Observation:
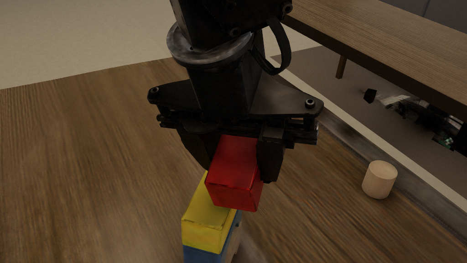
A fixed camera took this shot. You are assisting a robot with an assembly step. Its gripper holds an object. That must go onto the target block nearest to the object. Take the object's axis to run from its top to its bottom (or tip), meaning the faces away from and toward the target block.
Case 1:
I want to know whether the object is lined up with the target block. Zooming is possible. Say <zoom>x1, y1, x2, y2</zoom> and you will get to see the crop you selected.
<zoom>140, 83, 320, 263</zoom>
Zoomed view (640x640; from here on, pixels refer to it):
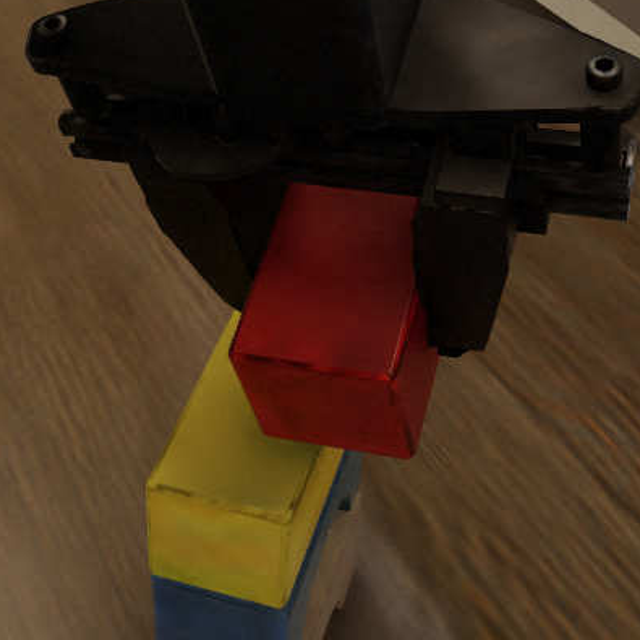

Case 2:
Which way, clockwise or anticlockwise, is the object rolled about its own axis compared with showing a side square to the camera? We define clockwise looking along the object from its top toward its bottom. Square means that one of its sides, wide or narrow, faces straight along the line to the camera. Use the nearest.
Clockwise

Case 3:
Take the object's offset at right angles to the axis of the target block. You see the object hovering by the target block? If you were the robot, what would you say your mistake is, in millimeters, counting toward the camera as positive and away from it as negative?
-9.1 mm

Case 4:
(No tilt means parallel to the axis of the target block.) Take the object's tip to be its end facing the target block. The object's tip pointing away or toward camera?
away

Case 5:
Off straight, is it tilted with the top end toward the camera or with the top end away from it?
Top toward
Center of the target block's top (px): [267, 389]
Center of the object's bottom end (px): [374, 314]
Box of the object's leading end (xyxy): [260, 188, 477, 464]
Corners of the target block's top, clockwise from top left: [248, 278], [375, 308], [291, 525], [140, 484]
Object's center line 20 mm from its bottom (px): [360, 258]
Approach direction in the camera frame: [-0.04, 0.79, 0.61]
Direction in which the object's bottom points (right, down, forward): [0.16, 0.62, 0.77]
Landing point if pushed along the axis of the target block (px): [370, 362]
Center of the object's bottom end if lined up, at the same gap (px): [268, 340]
